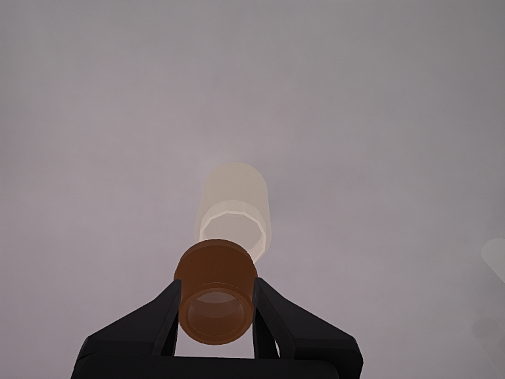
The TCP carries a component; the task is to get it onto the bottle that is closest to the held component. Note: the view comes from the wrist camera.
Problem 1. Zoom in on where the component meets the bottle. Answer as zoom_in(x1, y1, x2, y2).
zoom_in(140, 150, 340, 350)
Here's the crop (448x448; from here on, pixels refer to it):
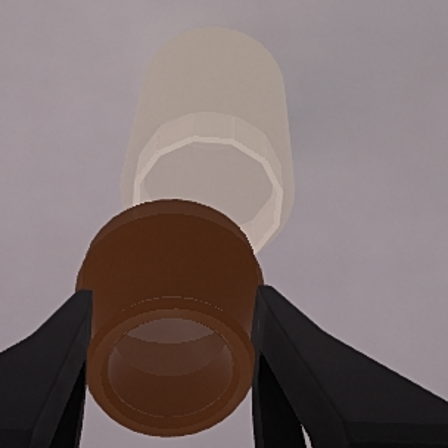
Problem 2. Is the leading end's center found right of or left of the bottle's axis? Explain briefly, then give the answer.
Leading end at [170, 273], bottle at [207, 203]
Gap along the axis ≈ 10.5 mm
Pushed straight on, it lands at [173, 248]
Its miss has a component of 29.8 px left
Scale that way ≈ 4.33 px/mm
Offset = 29.8 / 4.33 = 6.9 mm
=> left
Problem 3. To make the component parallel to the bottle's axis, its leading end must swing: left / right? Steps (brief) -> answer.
Leading end at [170, 273]
30 mm back along its center line: [170, 361]
If it were straight, that would be at [160, 360]
The difference has a component of 10.1 px right
At about 5.1 px/mm, that's 10.1 / 5.1 = 2.0 mm
Its rear end leans asin(2.0 / 30) = 4° that way, so its leading end points left
=> right
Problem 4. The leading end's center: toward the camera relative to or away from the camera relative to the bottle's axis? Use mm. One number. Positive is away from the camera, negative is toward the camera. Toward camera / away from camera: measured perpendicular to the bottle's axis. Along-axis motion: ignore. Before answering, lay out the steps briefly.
Leading end at [170, 273], bottle at [207, 203]
Gap along the axis ≈ 10.5 mm
Pushed straight on, it lands at [173, 248]
Its miss has a component of 46.8 px away from the camera
Scale that way ≈ 3.74 px/mm
Offset = 46.8 / 3.74 = 12.5 mm
=> 12.5
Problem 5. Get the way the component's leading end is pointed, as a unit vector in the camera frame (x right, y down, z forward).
[-0.08, -0.41, 0.91]
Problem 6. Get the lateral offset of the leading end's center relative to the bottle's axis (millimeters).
14.3 mm
